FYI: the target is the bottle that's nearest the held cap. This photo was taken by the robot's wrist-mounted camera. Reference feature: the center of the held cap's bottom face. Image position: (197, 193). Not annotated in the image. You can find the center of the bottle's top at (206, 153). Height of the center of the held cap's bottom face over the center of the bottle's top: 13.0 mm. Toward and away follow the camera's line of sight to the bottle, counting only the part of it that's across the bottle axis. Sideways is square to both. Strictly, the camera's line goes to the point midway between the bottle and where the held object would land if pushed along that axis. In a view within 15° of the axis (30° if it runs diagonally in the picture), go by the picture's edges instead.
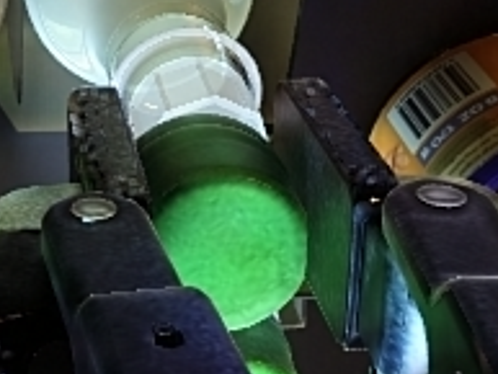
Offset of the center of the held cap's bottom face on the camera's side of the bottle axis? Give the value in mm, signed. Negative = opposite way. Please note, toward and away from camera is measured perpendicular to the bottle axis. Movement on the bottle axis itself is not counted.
2.6
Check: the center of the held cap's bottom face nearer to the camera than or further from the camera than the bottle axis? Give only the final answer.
nearer
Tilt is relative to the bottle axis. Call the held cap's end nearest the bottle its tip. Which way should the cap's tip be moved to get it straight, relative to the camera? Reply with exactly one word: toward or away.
toward
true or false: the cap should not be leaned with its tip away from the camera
true
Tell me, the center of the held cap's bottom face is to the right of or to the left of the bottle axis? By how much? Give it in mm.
left, 3.4 mm
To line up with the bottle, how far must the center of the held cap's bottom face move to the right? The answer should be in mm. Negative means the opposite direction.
3.4
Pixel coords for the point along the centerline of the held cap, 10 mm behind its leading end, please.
(210, 227)
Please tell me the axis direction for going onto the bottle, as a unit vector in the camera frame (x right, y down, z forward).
[-0.04, -0.42, 0.91]
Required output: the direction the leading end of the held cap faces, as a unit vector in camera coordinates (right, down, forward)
[-0.01, -0.31, 0.95]
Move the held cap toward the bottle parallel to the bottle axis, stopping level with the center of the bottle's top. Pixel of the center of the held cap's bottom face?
(180, 147)
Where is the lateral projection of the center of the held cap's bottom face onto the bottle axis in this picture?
(224, 200)
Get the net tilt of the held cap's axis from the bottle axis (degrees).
7°
